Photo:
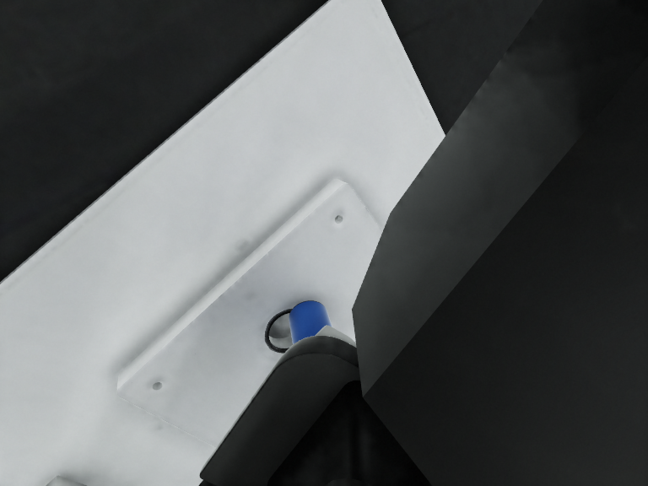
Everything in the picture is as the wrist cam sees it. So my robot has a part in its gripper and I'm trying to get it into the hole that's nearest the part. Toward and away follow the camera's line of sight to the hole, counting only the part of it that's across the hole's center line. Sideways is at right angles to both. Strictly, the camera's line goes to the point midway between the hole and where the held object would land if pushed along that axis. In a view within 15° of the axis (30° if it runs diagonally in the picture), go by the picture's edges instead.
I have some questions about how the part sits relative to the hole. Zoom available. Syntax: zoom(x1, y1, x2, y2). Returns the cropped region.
zoom(250, 260, 360, 370)
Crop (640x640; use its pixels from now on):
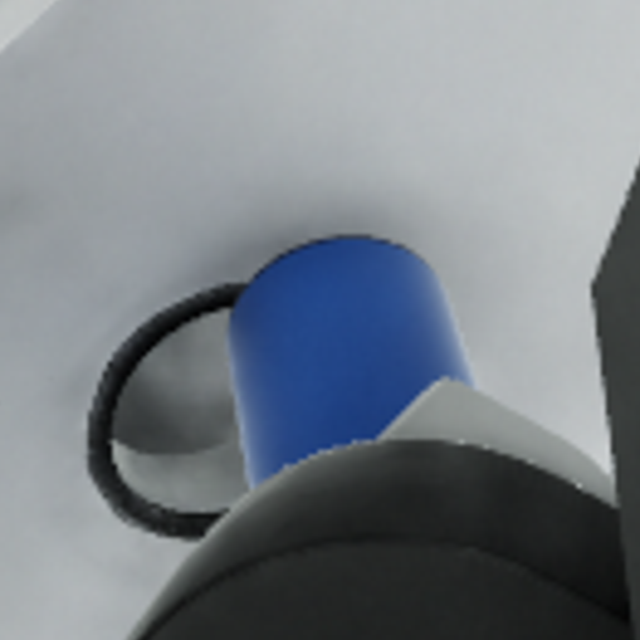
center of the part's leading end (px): (338, 325)
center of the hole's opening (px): (229, 413)
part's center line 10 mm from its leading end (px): (361, 420)
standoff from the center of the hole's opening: 2.4 mm
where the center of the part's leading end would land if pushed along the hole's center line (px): (325, 307)
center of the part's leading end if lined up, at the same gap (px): (241, 433)
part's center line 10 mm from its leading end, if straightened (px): (394, 404)
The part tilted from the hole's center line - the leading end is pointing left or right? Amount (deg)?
right, 13°
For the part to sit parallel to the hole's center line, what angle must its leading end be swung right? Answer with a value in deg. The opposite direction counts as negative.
-13
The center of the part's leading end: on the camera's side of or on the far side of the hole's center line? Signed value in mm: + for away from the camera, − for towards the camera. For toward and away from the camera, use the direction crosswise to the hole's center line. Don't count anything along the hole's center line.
-2.9
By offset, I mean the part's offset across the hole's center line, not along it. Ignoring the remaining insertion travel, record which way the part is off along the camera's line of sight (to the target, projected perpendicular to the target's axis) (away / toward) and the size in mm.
Toward, 2.9 mm
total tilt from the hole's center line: 13°
